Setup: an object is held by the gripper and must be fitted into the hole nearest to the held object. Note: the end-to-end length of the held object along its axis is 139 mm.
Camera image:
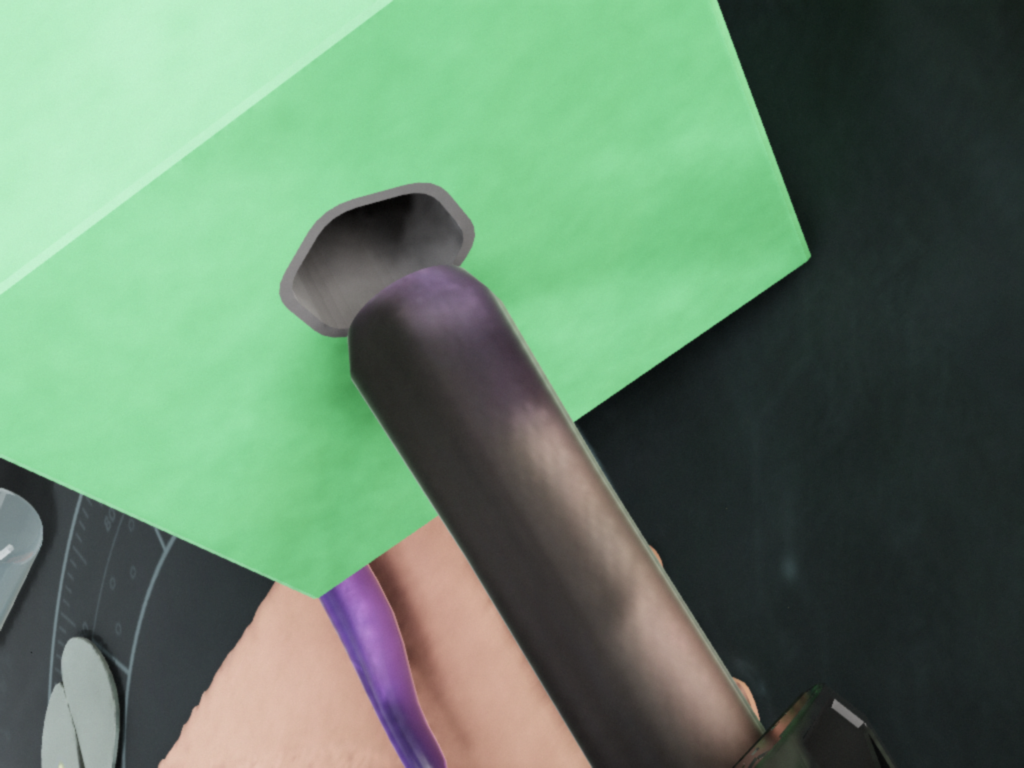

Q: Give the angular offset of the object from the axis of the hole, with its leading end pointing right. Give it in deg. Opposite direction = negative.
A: -1.9
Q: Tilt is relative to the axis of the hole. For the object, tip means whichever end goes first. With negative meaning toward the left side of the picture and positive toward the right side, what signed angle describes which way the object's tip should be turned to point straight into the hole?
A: +1.9°
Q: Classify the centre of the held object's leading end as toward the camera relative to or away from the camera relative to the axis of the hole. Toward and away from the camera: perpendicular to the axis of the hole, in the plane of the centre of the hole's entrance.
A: away
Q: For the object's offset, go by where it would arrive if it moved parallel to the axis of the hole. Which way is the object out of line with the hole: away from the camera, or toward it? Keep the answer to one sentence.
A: It is out of line away from the camera.
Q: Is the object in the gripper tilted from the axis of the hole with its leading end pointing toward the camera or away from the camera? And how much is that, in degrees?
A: toward, 9.3°
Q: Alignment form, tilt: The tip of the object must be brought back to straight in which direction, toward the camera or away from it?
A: The tip must be brought back 9.3° away from the camera.
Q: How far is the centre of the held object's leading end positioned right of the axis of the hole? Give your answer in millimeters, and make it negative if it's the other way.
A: 0.3
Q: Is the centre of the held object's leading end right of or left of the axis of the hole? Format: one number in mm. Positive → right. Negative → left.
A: 0.3
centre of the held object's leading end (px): [404, 302]
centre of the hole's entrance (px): [379, 263]
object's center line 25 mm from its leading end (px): [513, 478]
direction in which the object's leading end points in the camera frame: [-0.50, -0.78, 0.38]
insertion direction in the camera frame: [-0.44, -0.73, 0.52]
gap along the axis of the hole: 4.7 mm
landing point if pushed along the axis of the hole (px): [388, 273]
